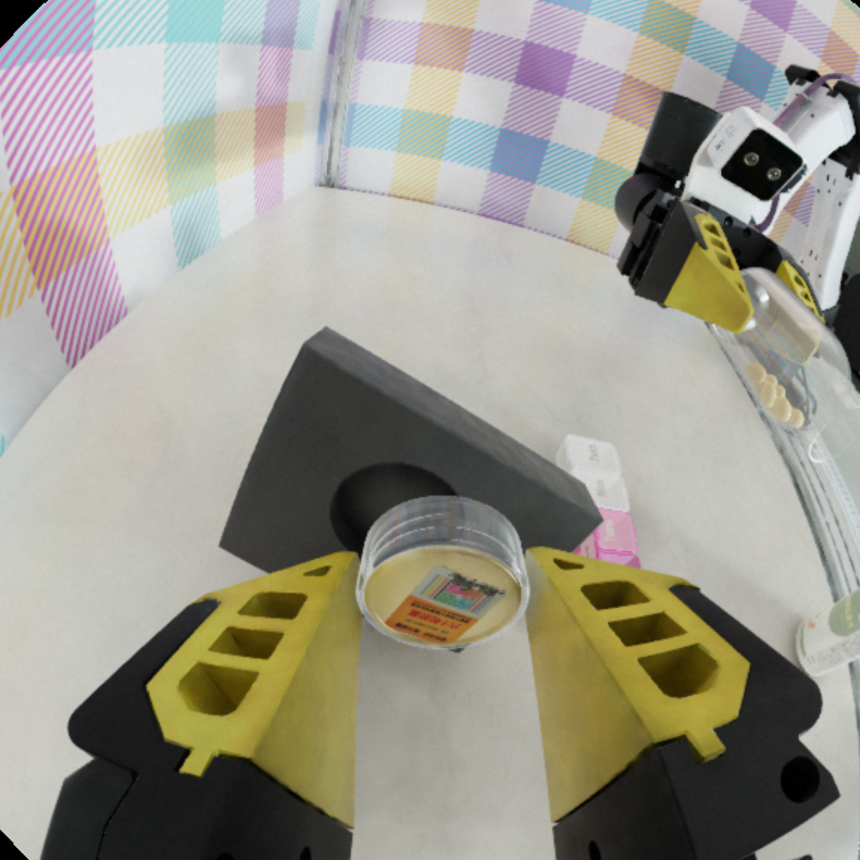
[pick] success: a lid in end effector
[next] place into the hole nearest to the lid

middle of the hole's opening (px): (396, 521)
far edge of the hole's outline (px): (395, 569)
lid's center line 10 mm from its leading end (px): (442, 588)
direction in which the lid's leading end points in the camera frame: [-0.02, -0.47, 0.88]
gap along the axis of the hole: 19 mm
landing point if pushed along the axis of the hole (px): (442, 513)
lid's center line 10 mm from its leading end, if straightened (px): (442, 587)
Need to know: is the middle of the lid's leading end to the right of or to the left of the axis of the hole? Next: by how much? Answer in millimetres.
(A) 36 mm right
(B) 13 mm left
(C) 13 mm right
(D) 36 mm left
C
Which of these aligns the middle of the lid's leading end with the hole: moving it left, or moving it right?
left
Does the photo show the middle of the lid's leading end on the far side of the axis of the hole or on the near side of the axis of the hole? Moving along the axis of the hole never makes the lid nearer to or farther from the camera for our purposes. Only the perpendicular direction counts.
near side
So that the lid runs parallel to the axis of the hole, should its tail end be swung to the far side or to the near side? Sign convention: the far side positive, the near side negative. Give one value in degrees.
-2
